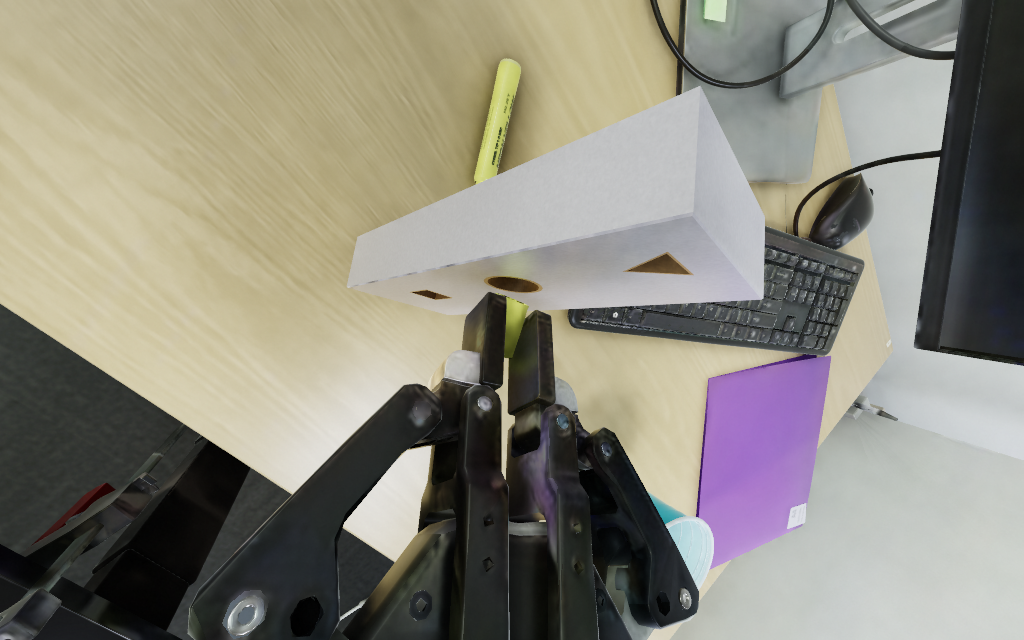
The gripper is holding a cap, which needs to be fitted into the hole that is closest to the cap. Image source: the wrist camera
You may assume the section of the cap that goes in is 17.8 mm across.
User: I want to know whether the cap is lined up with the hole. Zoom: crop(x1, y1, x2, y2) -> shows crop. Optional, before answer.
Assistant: crop(460, 240, 580, 360)
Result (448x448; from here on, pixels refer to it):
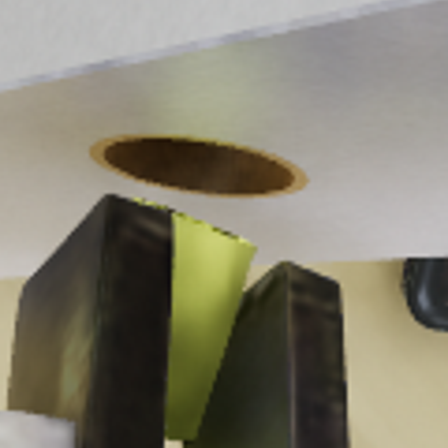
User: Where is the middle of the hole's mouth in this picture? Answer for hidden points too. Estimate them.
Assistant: x=198, y=168
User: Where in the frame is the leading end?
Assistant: x=195, y=220
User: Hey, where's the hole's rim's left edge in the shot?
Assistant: x=102, y=154
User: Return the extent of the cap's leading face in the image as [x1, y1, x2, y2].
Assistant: [132, 195, 258, 246]
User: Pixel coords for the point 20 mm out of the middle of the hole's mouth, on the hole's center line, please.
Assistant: x=174, y=341
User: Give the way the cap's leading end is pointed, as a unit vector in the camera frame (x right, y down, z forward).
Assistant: [0.37, -0.92, -0.10]
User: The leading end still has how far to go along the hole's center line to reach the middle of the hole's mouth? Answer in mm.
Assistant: 7.0 mm
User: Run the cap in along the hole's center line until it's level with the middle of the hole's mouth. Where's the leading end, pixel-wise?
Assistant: x=204, y=158
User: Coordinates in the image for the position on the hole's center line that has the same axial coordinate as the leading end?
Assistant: x=190, y=228
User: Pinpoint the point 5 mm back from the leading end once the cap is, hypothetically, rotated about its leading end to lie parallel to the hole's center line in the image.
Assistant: x=189, y=265
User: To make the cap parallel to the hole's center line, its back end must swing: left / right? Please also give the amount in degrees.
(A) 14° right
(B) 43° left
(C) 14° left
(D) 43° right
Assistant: A
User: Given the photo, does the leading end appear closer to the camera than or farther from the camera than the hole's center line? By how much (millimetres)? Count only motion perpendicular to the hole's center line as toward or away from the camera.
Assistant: Closer, 4.3 mm
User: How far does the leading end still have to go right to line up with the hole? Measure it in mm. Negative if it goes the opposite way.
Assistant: -0.5
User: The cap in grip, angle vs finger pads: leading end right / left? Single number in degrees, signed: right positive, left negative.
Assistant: 0
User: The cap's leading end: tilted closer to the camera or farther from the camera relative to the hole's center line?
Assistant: Closer
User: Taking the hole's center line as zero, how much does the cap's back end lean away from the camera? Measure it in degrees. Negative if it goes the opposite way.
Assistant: 15
